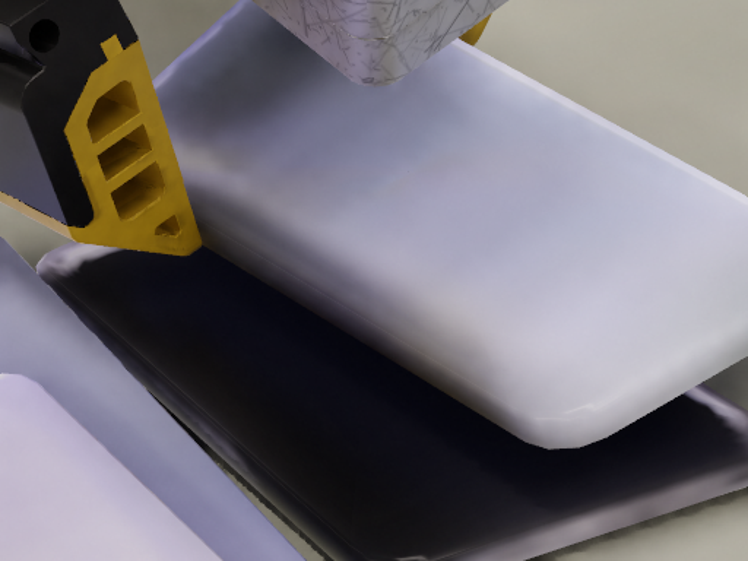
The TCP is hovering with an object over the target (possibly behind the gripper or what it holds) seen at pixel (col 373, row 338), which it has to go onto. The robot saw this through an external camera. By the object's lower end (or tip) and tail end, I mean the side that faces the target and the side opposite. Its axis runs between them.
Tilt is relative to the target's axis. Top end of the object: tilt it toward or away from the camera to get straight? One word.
away

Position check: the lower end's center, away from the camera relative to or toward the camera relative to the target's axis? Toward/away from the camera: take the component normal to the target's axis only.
Away

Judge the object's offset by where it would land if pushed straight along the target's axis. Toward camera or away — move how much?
14 mm toward the camera.
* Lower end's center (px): [410, 210]
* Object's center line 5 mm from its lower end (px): [403, 190]
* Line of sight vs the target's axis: 55 degrees
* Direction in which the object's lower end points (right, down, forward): [0.28, 0.75, 0.61]
